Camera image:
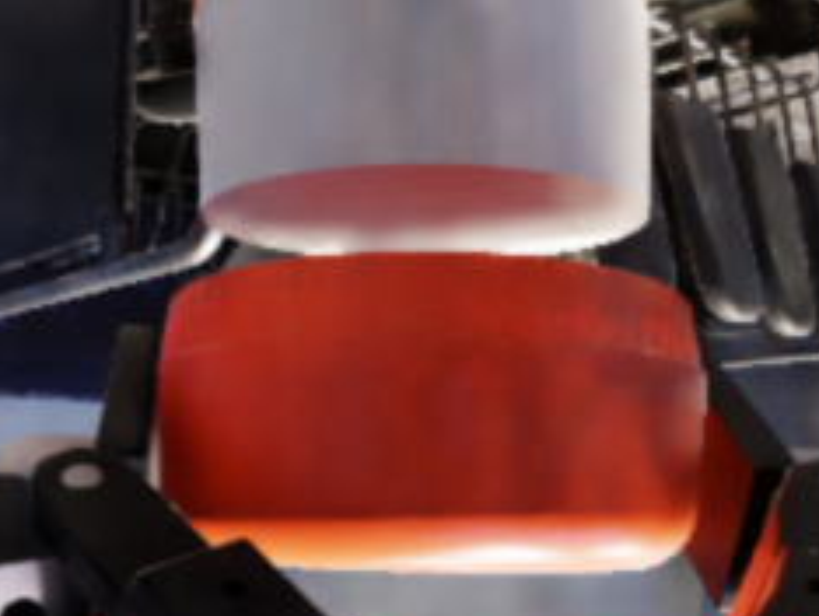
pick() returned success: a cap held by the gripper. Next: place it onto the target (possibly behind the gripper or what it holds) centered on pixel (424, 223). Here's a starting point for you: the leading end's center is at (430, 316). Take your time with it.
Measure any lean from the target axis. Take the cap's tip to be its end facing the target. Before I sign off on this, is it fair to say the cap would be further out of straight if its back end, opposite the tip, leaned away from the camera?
No
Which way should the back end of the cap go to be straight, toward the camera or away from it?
Away from the camera, by 4°.
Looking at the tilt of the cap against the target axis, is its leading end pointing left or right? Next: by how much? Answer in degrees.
0°
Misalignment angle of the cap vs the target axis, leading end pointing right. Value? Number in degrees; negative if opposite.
0
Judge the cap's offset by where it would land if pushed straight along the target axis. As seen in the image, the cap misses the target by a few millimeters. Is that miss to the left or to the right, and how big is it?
To the right, 1 mm
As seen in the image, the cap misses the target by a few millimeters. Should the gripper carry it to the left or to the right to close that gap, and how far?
To the left, 1 mm
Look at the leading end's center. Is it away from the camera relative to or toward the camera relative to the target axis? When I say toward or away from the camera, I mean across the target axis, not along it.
toward
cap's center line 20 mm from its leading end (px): (428, 461)
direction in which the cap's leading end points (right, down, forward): [0.04, -0.98, 0.21]
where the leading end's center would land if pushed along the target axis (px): (430, 209)
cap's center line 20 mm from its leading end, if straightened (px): (428, 461)
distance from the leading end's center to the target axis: 9 mm
